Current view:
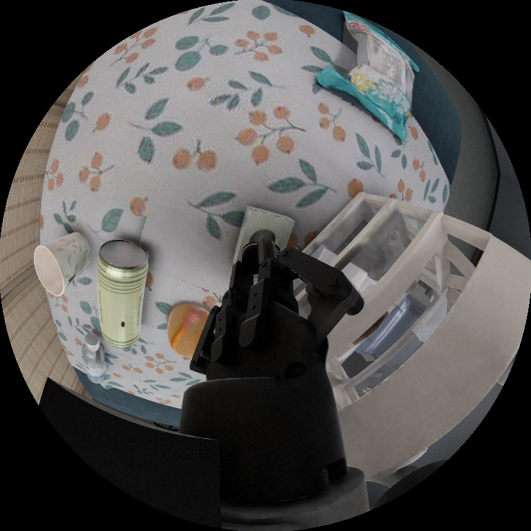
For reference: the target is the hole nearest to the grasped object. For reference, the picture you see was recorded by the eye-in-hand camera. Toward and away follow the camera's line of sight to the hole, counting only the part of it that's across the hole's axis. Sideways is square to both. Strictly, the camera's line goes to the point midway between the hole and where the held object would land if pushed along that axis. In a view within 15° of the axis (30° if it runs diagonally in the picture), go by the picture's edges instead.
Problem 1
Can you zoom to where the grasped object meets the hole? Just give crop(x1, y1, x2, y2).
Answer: crop(190, 190, 290, 290)
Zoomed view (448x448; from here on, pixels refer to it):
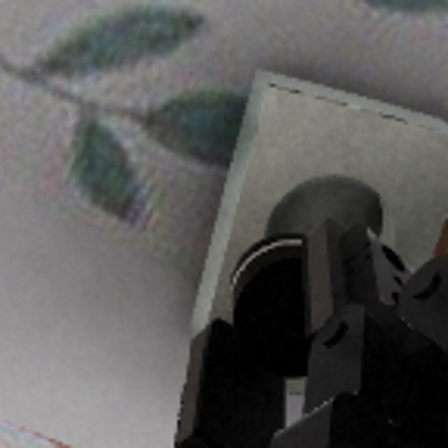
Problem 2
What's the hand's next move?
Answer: Shift the grasped object 14 mm right and 2 mm closer to the camera. Then guide it straight in.
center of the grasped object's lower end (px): (286, 285)
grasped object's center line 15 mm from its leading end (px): (295, 310)
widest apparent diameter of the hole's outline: 133 px
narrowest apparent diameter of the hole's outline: 122 px
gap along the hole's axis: 10 mm
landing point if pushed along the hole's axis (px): (281, 269)
